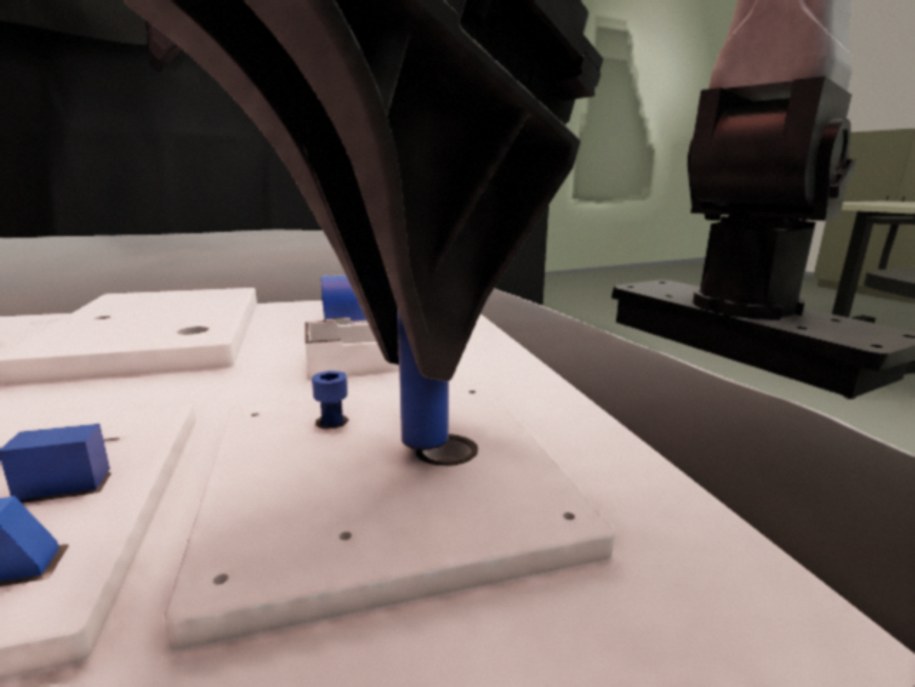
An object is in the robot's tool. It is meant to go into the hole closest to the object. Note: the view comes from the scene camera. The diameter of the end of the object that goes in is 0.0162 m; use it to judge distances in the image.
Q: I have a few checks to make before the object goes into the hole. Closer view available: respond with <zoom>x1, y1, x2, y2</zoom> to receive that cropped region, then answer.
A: <zoom>320, 320, 500, 500</zoom>
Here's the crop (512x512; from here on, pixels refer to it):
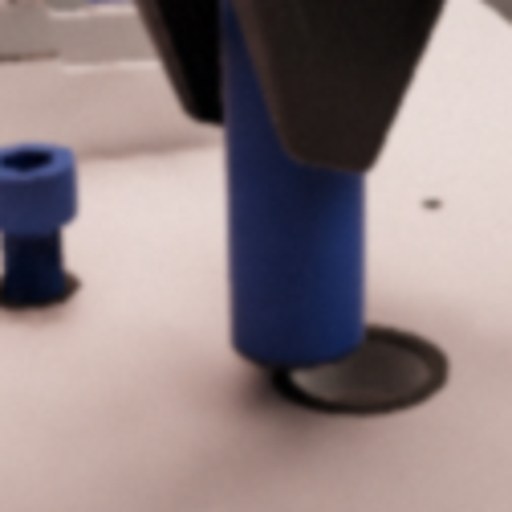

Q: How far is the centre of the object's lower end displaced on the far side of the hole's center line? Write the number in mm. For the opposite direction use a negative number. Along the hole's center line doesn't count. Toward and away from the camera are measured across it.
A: -2

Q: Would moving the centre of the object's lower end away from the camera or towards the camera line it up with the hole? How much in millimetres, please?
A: Away, 2 mm

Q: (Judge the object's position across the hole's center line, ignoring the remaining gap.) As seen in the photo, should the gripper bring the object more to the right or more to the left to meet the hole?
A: It should bring it more to the right.

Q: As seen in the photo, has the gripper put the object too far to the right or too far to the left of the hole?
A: It has put it too far to the left.

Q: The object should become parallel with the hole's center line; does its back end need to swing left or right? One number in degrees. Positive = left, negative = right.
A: -0.3
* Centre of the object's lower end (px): [297, 340]
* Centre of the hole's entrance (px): [360, 367]
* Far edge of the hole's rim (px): [358, 332]
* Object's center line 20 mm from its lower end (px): [295, 183]
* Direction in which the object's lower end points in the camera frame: [0.00, 0.96, 0.29]

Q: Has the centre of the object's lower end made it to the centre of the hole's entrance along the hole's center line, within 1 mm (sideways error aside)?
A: No
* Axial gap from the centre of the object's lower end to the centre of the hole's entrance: 5 mm
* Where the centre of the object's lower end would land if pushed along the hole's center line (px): [298, 376]
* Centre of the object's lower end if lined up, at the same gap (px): [360, 331]
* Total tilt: 0.9°
